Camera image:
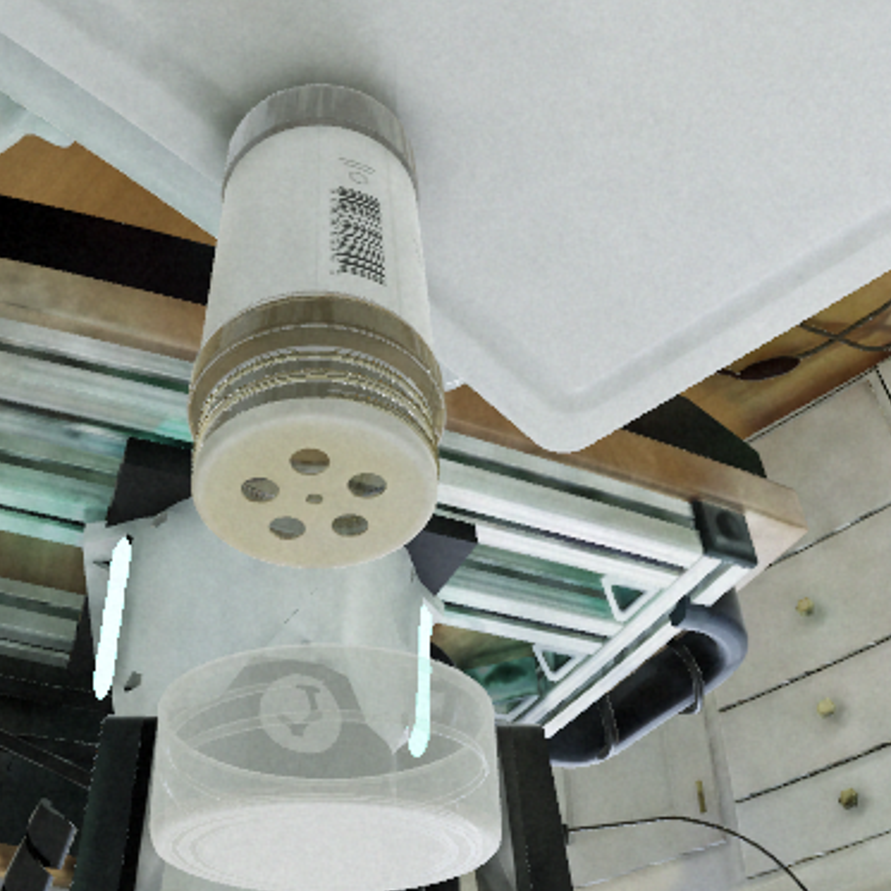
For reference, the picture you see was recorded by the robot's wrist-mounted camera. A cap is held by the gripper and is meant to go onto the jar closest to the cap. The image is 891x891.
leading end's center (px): (325, 722)
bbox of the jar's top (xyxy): [190, 412, 436, 570]
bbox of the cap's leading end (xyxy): [157, 643, 493, 780]
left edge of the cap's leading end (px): (159, 719)
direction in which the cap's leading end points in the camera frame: [0.03, -0.84, 0.55]
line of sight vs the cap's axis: 66°
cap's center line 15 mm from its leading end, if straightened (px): (324, 830)
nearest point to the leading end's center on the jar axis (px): (311, 737)
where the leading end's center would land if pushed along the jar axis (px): (326, 481)

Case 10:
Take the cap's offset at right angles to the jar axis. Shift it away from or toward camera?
Away

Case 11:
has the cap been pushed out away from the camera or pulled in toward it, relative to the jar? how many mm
pulled in toward the camera, 4.7 mm

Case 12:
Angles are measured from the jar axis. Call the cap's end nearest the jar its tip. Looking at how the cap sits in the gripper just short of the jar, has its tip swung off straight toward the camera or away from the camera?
Its tip has swung 3° toward the camera.

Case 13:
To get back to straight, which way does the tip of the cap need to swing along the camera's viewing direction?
Away from the camera

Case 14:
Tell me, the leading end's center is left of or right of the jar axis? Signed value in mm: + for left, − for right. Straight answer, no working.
-1.8
